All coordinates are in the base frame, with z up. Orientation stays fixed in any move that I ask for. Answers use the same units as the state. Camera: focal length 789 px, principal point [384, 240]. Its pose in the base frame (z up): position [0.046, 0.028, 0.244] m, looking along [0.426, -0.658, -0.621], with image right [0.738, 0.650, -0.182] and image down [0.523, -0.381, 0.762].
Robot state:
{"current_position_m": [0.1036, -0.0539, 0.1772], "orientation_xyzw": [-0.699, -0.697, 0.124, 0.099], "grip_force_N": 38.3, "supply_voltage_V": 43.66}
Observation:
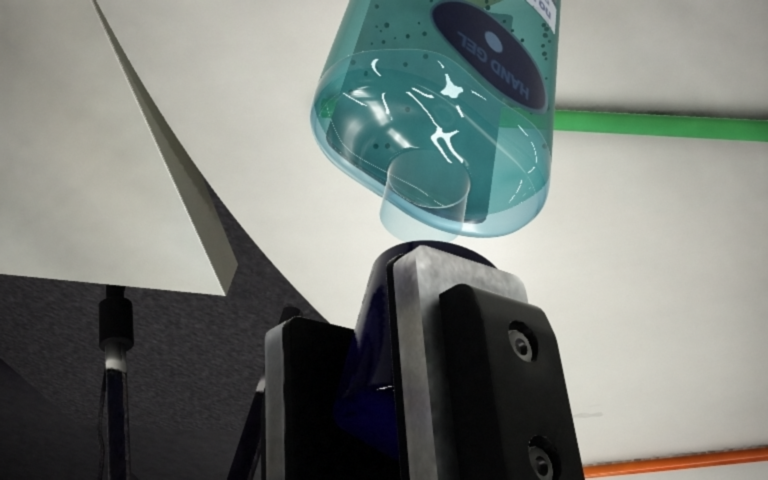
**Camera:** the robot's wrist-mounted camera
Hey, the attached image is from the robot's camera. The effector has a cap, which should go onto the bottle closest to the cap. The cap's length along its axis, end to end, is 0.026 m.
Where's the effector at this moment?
[0.1036, -0.0539, 0.1772]

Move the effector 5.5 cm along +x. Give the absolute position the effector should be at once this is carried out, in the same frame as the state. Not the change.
[0.1586, -0.0539, 0.1772]

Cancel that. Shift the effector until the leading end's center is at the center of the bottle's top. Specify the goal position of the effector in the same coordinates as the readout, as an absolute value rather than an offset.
[0.1012, -0.0586, 0.1523]
